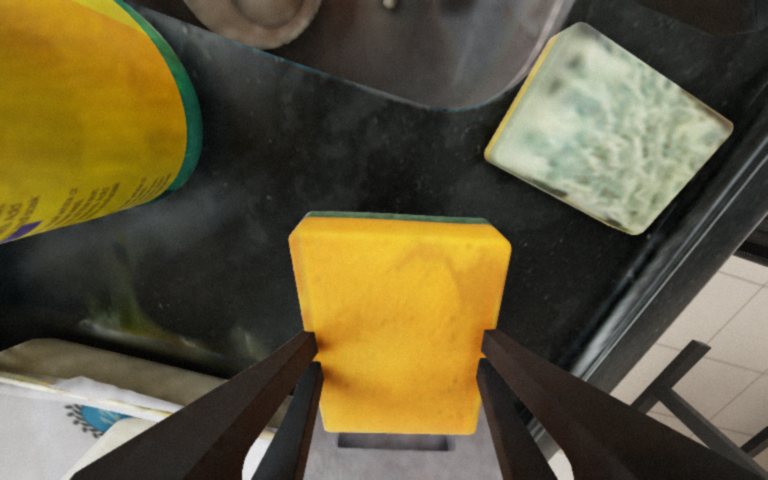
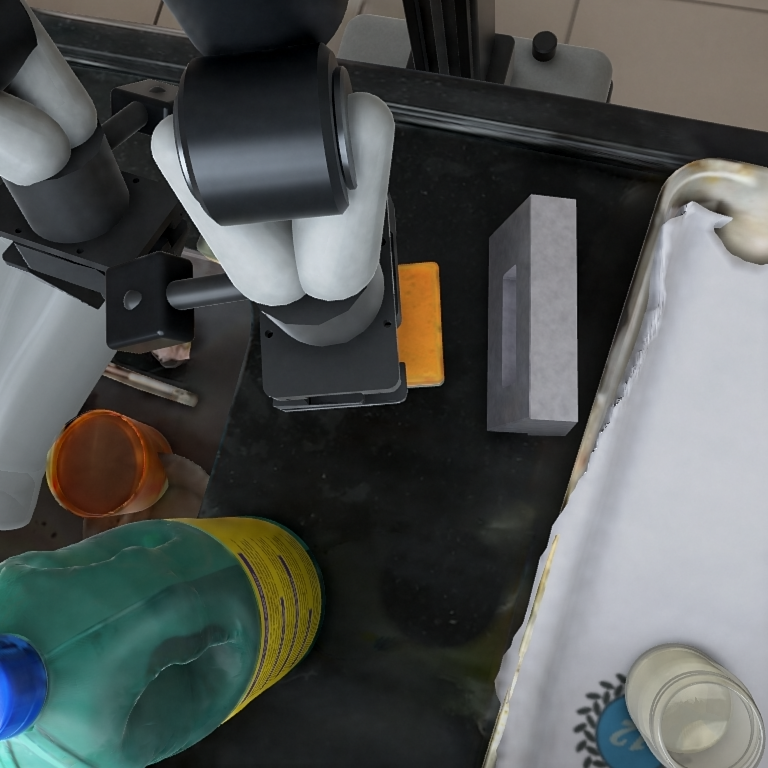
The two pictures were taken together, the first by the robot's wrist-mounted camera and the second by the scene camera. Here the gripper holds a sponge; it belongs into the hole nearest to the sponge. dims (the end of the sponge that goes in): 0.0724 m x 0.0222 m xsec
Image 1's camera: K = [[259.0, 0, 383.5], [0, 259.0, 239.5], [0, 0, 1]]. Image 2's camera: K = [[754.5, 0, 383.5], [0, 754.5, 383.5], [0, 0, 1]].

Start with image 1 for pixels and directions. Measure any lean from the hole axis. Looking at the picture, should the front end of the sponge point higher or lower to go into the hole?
higher
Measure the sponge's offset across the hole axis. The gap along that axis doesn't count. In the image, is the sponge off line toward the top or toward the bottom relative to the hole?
Toward the bottom
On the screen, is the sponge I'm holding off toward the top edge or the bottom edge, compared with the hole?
bottom
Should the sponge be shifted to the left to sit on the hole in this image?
No
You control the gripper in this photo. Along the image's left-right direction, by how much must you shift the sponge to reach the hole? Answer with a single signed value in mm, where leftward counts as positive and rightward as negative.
-2.7 mm
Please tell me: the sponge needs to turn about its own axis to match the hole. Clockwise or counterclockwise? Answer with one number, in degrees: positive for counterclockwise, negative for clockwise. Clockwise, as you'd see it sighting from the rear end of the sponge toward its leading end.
0.6
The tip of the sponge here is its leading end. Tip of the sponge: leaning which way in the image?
Right
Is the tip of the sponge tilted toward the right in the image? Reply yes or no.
yes
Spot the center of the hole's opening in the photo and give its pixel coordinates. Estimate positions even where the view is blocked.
(395, 426)
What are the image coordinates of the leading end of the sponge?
(398, 412)
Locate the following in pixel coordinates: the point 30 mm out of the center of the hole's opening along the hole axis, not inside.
(400, 411)
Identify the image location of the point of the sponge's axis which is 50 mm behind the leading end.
(399, 339)
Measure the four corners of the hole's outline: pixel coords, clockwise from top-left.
(339, 402), (449, 406), (456, 452), (333, 447)
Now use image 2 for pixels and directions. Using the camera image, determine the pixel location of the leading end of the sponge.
(441, 323)
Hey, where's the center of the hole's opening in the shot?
(509, 326)
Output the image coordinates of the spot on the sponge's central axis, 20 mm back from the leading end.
(408, 325)
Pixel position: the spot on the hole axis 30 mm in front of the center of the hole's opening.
(462, 323)
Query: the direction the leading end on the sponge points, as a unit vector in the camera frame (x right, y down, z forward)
[1.00, -0.05, -0.07]
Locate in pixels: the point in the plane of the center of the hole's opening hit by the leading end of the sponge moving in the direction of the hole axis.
(511, 329)
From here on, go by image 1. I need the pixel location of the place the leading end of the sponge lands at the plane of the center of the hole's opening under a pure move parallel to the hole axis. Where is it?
(391, 433)
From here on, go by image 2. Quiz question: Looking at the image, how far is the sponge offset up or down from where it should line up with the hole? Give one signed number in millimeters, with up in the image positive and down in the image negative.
-1.5 mm
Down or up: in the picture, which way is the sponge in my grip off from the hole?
down
